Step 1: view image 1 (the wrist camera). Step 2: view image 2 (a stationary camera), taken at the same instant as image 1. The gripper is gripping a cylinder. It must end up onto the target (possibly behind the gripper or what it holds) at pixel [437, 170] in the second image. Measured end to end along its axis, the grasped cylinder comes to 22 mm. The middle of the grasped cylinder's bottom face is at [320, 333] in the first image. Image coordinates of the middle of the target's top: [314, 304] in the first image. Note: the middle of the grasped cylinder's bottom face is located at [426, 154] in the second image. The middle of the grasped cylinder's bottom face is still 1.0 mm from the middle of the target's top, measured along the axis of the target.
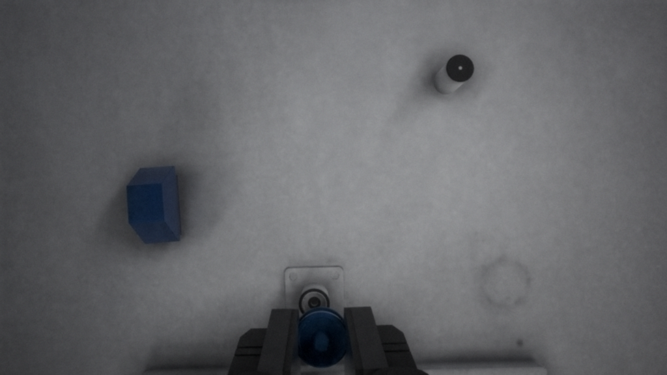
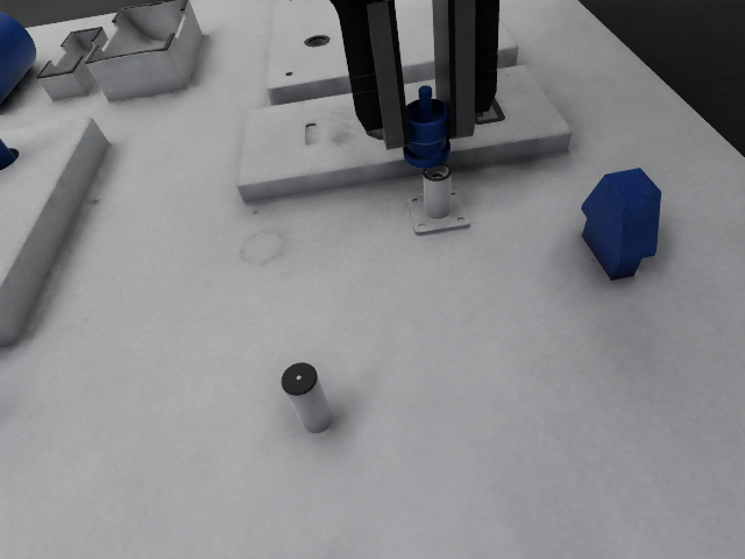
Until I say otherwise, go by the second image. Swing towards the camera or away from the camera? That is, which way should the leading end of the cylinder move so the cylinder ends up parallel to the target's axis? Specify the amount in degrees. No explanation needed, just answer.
4.0° towards

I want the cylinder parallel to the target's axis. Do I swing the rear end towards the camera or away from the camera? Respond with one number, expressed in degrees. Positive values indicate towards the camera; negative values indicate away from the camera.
-4.0

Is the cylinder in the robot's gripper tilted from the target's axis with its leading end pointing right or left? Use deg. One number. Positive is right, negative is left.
-0.6

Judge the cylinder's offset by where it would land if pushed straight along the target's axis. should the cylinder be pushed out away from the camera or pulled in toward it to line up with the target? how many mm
pulled in toward the camera, 7.3 mm

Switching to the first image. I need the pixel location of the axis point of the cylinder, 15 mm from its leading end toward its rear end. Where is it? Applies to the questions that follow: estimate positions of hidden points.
[321, 340]

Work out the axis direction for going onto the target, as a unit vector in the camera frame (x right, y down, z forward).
[-0.03, 0.06, 1.00]

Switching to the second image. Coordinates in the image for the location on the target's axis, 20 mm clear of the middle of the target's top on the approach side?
[436, 109]

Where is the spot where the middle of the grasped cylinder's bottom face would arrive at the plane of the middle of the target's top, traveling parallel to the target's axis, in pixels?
[426, 156]

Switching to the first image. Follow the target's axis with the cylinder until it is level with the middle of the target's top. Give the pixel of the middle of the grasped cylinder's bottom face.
[320, 332]
